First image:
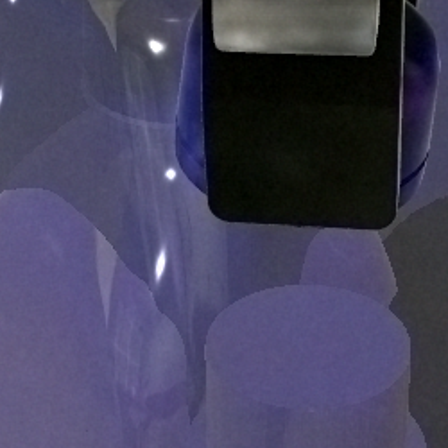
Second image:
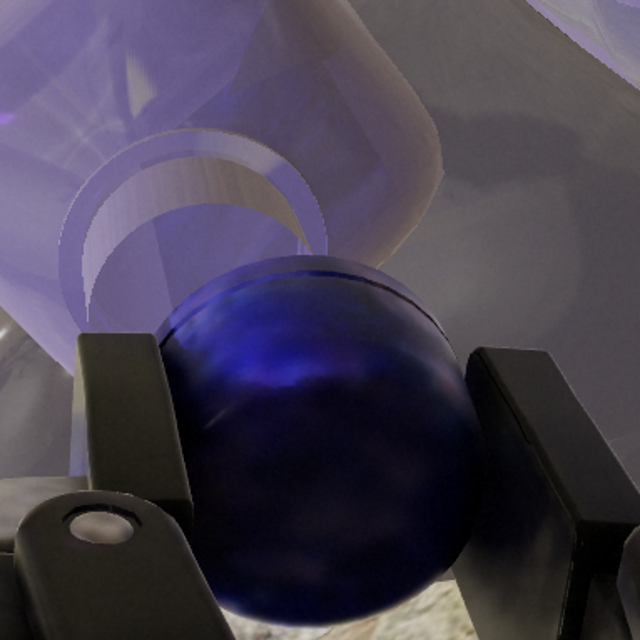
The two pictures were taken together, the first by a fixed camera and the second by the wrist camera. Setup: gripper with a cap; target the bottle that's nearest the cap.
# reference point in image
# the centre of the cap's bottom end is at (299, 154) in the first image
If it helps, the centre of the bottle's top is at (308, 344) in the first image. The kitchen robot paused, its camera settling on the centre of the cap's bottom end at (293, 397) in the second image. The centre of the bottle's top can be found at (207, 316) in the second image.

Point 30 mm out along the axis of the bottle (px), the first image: (315, 141)
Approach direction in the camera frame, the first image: [-0.04, 0.84, 0.54]
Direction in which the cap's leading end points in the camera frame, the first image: [-0.13, 0.82, 0.56]
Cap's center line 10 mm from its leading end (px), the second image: (306, 453)
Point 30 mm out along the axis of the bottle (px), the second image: (241, 441)
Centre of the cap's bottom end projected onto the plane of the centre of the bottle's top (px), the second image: (259, 298)
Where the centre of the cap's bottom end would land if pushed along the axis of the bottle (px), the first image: (294, 317)
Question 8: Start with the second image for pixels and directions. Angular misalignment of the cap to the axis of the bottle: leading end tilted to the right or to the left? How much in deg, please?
3° right
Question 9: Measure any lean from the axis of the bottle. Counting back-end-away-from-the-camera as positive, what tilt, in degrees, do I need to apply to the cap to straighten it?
-4 degrees
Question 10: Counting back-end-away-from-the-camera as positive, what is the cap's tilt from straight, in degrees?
4 degrees
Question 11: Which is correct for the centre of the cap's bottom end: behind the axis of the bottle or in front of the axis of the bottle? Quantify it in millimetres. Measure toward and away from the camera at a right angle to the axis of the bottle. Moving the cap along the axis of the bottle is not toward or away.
0.2 mm in front
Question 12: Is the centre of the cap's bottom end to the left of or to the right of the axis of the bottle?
Right
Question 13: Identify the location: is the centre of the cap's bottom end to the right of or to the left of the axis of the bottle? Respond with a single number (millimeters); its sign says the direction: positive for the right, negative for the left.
5.9
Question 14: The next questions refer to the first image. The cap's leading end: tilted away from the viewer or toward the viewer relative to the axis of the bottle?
Away
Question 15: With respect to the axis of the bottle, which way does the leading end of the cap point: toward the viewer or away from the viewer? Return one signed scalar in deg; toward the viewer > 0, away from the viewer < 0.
-2
